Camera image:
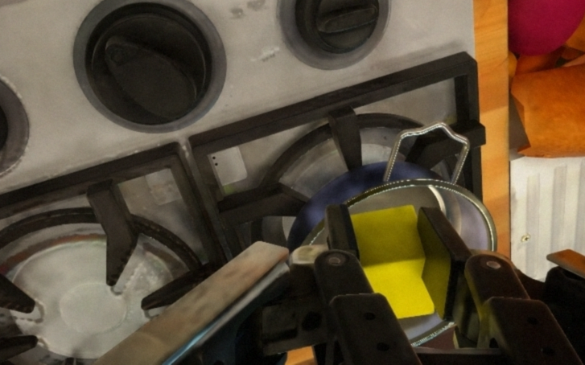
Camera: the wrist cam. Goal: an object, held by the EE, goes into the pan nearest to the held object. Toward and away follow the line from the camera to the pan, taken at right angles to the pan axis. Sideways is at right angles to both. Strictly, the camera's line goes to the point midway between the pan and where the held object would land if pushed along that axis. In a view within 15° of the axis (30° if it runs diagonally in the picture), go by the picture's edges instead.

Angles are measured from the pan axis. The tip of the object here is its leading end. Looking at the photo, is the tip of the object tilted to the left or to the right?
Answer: To the right.
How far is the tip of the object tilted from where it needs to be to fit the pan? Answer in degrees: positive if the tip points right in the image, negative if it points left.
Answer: +14°
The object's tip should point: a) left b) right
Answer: a
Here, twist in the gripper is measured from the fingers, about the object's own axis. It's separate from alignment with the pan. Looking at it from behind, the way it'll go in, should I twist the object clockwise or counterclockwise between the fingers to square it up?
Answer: clockwise
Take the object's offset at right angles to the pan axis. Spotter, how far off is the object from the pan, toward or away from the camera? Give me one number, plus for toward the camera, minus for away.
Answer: +33 mm
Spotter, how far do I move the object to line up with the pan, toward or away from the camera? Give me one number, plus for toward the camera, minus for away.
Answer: -33 mm
